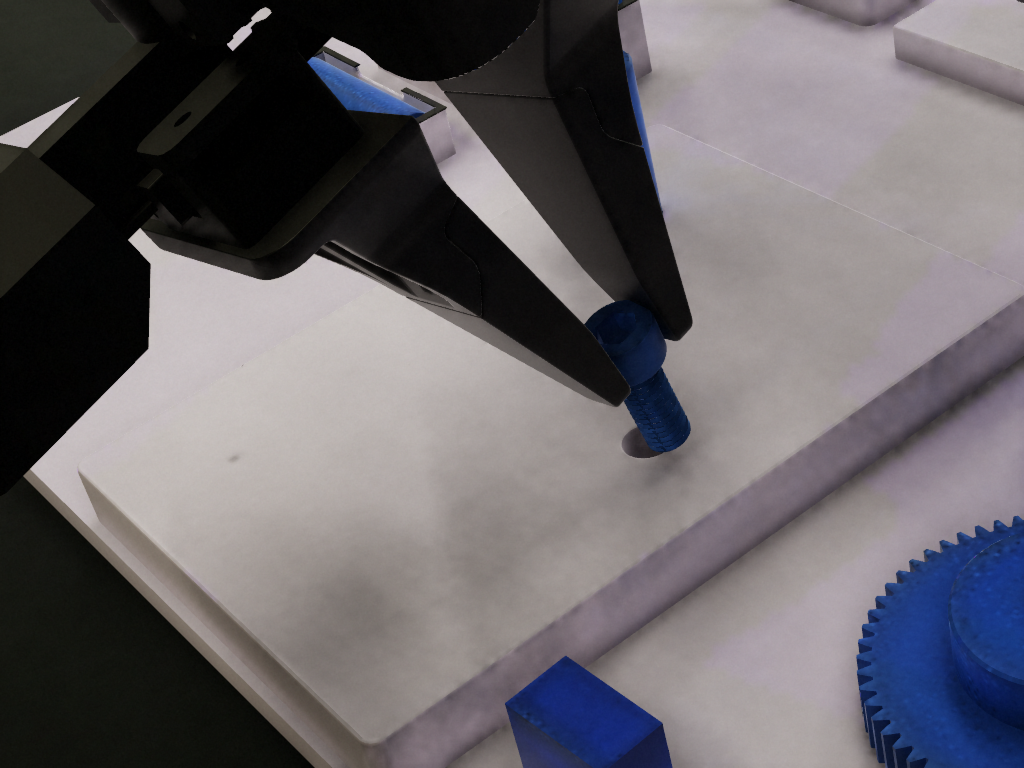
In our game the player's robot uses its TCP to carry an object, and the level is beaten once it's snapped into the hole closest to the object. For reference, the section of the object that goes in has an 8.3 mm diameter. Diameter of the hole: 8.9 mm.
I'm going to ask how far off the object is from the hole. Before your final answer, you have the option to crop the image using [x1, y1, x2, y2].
[520, 290, 790, 560]
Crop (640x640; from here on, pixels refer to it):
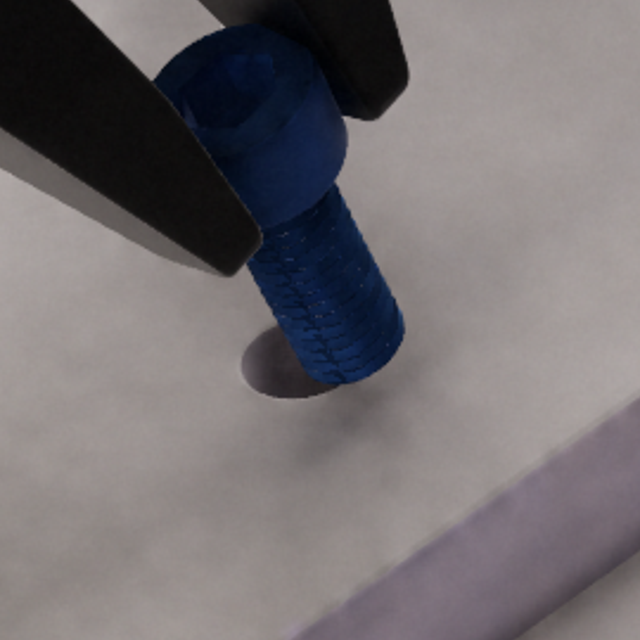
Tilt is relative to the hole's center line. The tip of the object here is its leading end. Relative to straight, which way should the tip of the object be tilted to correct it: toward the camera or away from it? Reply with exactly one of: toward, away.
toward
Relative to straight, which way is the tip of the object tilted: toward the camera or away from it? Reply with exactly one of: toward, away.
away
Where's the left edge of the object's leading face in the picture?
(300, 361)
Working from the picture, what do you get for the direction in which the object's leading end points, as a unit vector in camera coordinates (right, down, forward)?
[0.37, 0.64, 0.67]
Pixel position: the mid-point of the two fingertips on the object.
(292, 164)
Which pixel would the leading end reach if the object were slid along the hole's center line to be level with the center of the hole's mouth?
(362, 387)
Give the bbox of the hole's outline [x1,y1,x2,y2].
[242, 317, 361, 395]
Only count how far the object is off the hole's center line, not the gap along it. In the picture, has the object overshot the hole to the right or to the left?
It has overshot to the right.
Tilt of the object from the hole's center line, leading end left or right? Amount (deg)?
right, 11.2 degrees
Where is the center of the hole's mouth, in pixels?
(301, 356)
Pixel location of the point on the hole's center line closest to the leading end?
(292, 312)
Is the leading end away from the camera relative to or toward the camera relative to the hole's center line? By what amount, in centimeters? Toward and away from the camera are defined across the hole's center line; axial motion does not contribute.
toward, 0.50 cm
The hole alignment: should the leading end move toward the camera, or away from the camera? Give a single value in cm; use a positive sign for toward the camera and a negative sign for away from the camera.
-0.50
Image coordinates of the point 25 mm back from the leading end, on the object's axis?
(239, 118)
